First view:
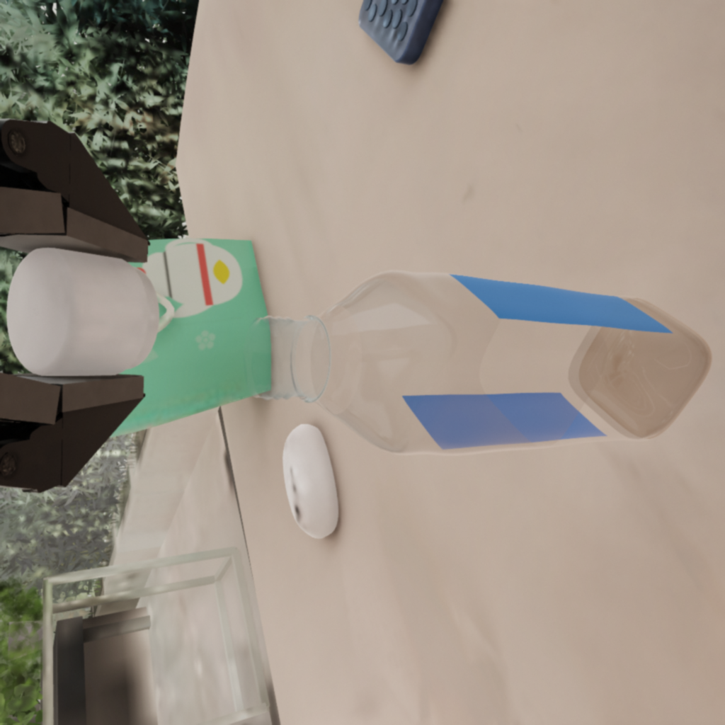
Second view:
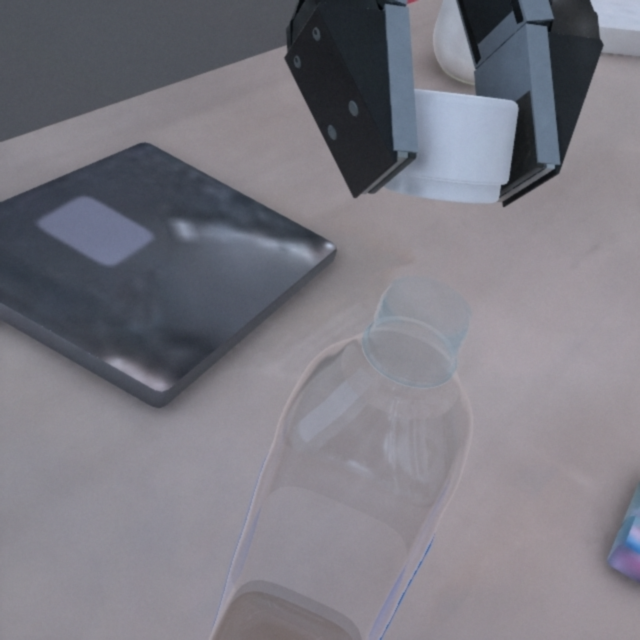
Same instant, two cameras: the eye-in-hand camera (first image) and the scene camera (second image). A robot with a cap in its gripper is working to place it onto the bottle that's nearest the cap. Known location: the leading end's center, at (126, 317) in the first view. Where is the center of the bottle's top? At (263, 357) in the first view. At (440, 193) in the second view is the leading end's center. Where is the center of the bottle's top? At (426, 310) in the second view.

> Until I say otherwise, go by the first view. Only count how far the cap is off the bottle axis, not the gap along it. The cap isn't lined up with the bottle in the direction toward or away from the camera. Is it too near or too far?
Too far
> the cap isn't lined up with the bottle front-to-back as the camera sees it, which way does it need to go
forward, toward the camera
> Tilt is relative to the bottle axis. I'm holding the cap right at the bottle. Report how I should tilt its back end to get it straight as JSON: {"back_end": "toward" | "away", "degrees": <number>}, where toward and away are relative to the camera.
{"back_end": "away", "degrees": 26.8}
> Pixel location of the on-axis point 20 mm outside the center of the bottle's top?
(199, 356)
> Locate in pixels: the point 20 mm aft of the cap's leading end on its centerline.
(55, 312)
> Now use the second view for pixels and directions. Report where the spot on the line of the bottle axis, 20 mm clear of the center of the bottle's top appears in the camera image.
(449, 255)
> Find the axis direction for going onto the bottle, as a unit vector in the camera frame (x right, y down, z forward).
[-0.24, 0.73, 0.64]
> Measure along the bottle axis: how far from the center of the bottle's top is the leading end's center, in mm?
40.3 mm
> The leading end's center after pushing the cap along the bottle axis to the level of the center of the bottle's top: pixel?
(394, 311)
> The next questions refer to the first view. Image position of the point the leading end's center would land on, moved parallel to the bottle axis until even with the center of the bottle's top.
(263, 325)
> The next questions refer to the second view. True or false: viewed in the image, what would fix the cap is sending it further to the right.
True
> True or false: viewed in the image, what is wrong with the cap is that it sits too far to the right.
False
